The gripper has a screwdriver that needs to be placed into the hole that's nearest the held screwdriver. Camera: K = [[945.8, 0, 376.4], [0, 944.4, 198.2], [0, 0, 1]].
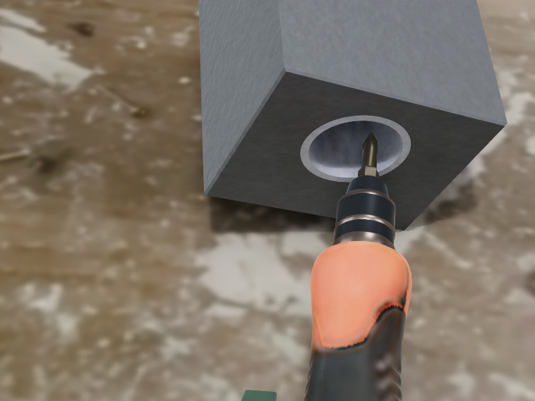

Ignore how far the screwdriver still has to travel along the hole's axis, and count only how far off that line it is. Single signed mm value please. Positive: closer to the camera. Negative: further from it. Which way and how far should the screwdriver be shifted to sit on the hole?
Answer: -5.3
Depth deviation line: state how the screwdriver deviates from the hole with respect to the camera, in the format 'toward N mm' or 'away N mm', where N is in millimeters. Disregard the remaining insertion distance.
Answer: toward 5.3 mm
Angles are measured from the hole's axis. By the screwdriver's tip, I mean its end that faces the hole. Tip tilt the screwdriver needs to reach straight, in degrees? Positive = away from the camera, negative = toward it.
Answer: -4°
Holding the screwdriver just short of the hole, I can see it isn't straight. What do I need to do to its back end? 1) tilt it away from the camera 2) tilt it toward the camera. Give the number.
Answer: 1
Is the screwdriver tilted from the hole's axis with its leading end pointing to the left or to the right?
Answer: Right
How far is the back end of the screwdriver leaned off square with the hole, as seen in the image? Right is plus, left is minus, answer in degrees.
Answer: -9°
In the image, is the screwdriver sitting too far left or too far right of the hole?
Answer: Right
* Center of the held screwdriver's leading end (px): (371, 133)
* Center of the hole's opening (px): (355, 150)
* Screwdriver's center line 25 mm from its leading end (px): (364, 237)
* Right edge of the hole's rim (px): (402, 143)
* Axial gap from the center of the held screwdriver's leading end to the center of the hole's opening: 0.4 mm
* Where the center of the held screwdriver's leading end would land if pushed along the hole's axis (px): (371, 132)
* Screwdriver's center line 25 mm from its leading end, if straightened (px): (387, 240)
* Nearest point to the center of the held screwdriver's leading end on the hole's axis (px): (356, 151)
